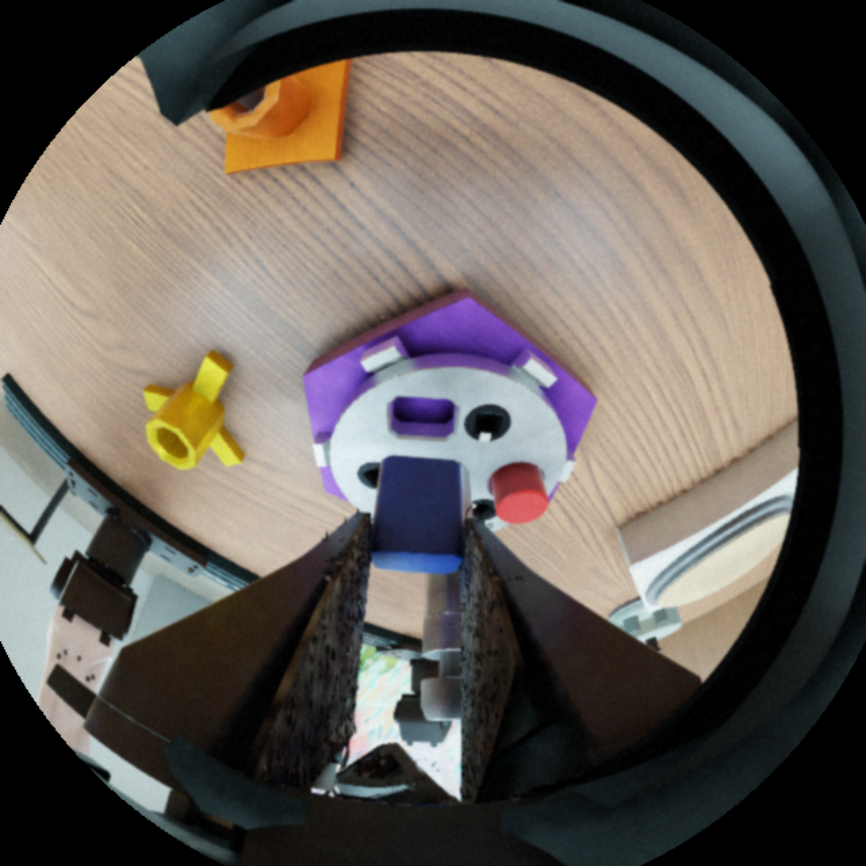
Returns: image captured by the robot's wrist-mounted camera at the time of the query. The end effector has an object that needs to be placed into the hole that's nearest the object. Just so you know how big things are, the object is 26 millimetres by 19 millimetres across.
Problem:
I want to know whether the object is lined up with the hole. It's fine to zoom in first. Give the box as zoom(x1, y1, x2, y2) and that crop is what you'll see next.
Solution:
zoom(290, 310, 600, 620)
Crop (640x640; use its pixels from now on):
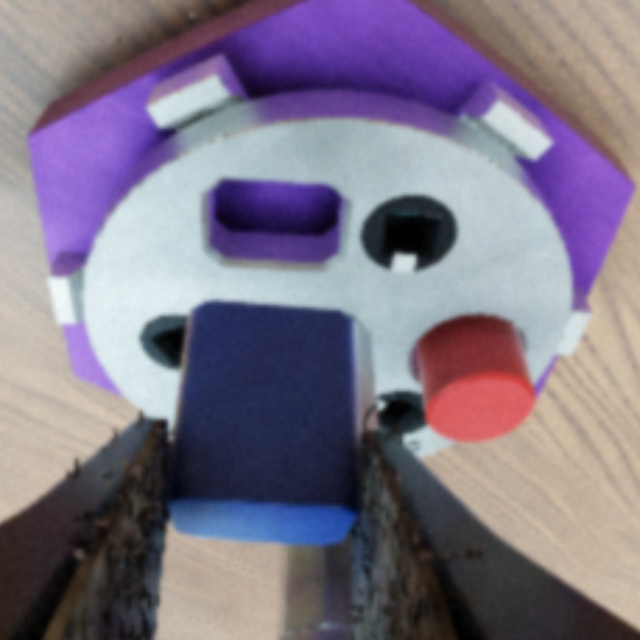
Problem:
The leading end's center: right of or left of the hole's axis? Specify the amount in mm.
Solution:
0 mm
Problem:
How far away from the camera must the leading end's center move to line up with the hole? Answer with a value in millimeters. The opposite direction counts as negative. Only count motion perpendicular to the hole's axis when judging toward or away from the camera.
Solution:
4
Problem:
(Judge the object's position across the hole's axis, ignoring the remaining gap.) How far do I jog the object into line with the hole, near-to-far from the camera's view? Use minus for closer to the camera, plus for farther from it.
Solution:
+4 mm
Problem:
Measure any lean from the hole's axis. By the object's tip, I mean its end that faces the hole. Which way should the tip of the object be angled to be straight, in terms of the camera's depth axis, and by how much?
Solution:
Away from the camera, 10°
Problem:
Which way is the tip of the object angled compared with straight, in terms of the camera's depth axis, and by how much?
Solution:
Toward the camera, 10°
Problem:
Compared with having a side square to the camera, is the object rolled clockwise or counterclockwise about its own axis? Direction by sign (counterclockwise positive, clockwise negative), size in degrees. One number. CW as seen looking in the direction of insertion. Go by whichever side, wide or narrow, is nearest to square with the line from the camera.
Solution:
-2
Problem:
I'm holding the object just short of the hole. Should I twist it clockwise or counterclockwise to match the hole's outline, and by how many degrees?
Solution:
Counterclockwise, 2 degrees.
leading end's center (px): (271, 334)
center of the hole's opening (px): (275, 227)
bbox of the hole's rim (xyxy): [203, 180, 348, 270]
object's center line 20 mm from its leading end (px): (265, 448)
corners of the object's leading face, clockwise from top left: (189, 293), (360, 307), (341, 369), (192, 358)
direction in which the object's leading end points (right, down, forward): [0.02, -0.77, 0.64]
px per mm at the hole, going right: 5.0
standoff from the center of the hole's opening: 33 mm
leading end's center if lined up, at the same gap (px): (267, 349)
